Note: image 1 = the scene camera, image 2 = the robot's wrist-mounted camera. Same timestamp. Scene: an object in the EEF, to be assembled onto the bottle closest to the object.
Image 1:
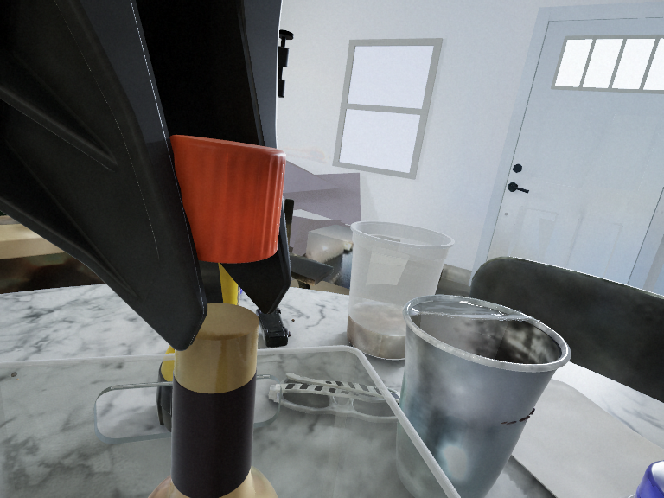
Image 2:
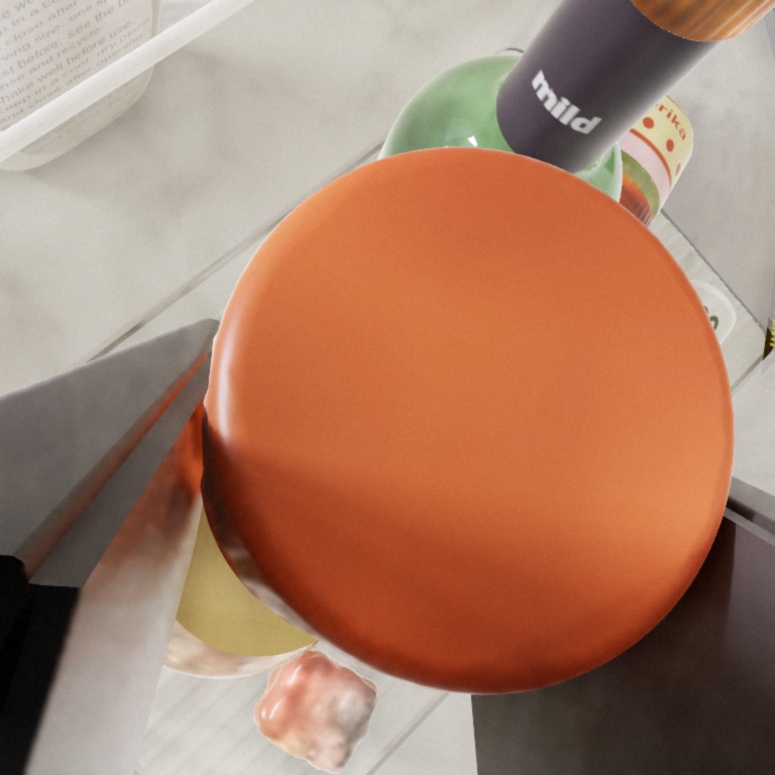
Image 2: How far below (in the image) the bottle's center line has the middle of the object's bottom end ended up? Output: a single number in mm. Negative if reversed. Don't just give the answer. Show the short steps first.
Leading end at (380, 460), bottle at (265, 538)
Gap along the axis ≈ 22.2 mm
Pushed straight on, it lands at (330, 482)
Its miss has a component of 56.2 px up in the image
Scale that way ≈ 11.02 px/mm
Offset = 56.2 / 11.02 = 5.1 mm
So: -5.1
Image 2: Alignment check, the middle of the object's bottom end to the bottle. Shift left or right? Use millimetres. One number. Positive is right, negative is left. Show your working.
Leading end at (380, 460), bottle at (265, 538)
Gap along the axis ≈ 22.2 mm
Pushed straight on, it lands at (330, 482)
Its miss has a component of 63.5 px right
Scale that way ≈ 10.9 px/mm
Offset = 63.5 / 10.9 = 5.8 mm
So: -5.8
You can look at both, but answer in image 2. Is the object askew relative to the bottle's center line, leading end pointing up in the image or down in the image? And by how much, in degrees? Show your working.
Leading end at (380, 460)
20 mm back along its center line: (484, 404)
If it were straight, that would be at (480, 416)
The difference has a component of 11.4 px up in the image
At about 23.01 px/mm, that's 11.4 / 23.01 = 0.5 mm
Its rear end leans asin(0.5 / 20) = 1° that way, so its leading end points down in the image
So: Down, 1°
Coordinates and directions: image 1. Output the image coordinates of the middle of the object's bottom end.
(223, 244)
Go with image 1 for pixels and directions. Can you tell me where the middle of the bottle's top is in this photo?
(218, 319)
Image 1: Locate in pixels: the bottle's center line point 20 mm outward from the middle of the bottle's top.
(222, 244)
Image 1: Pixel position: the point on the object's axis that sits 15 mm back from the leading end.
(227, 176)
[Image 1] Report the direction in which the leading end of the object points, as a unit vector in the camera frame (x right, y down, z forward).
[-0.15, 0.95, 0.28]
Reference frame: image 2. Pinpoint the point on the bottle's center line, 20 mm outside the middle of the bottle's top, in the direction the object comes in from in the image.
(288, 538)
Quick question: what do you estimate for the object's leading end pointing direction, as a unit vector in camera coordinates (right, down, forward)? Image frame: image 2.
[-0.23, 0.20, 0.95]
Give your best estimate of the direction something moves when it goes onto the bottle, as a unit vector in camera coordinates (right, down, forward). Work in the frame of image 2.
[-0.22, 0.18, 0.96]
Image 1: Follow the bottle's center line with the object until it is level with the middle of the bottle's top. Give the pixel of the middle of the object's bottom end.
(218, 334)
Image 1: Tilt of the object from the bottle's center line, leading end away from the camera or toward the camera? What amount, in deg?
Away, 1°
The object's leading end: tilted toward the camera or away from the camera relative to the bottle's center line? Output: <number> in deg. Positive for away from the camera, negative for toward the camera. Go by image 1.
+1
